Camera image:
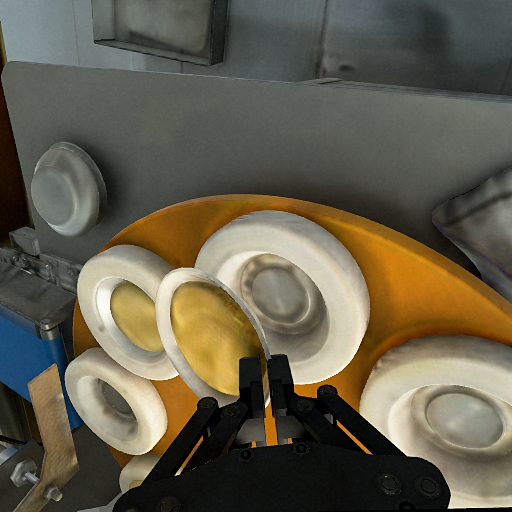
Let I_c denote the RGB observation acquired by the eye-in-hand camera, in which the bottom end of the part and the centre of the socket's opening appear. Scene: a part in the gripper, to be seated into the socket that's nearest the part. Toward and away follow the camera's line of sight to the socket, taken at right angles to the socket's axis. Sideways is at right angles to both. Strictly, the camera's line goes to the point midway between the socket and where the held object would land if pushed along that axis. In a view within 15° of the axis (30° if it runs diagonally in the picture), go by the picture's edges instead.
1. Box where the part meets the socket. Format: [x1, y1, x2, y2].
[160, 130, 450, 420]
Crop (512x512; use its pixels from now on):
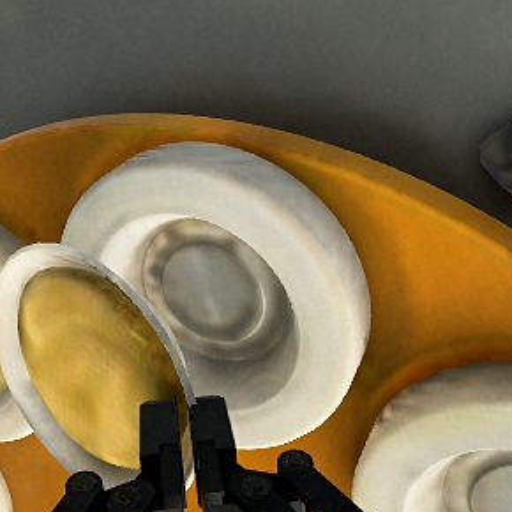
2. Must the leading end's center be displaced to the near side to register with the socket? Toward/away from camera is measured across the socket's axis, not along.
no
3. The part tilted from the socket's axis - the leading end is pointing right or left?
right
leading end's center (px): [122, 354]
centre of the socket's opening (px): [192, 317]
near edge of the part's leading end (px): [161, 308]
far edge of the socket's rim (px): [138, 372]
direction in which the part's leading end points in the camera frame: [0.64, -0.33, 0.70]
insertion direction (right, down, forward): [0.47, -0.39, 0.79]
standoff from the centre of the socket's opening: 37.5 mm
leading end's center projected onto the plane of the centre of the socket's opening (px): [184, 291]
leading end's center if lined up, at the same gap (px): [131, 384]
